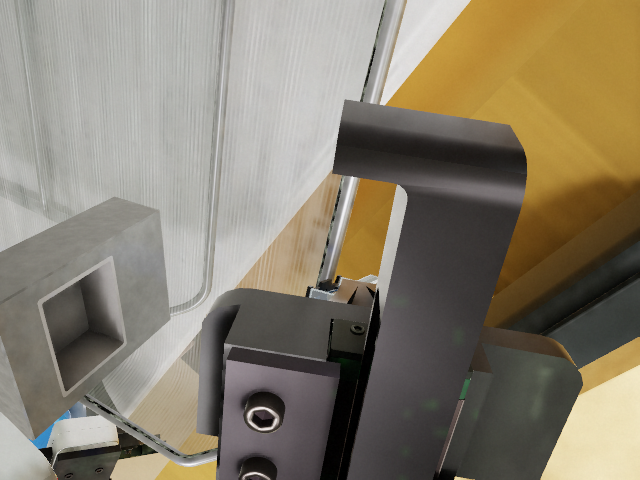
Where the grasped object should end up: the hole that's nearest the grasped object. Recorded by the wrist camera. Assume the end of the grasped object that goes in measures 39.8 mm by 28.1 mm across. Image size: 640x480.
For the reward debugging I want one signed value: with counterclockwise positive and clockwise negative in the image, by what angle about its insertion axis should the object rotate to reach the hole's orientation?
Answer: 21°
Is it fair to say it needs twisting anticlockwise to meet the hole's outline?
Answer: Yes
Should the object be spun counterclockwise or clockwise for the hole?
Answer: Counterclockwise
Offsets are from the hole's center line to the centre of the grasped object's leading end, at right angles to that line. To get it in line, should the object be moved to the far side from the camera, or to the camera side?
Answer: To the camera side, 2 mm.
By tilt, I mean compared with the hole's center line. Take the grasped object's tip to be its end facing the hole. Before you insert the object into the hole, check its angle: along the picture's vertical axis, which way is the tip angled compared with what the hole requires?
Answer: Up
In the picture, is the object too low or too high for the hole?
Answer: It's too high in the picture.
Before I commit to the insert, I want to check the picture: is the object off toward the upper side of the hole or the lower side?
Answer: It's off toward the upper side in the picture.
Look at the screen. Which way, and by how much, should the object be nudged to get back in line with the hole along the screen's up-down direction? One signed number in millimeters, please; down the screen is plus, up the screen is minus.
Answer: +30 mm
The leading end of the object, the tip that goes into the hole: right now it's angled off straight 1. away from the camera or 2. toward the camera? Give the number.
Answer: 1
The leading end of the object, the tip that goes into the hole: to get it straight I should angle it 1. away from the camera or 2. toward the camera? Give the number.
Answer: 2
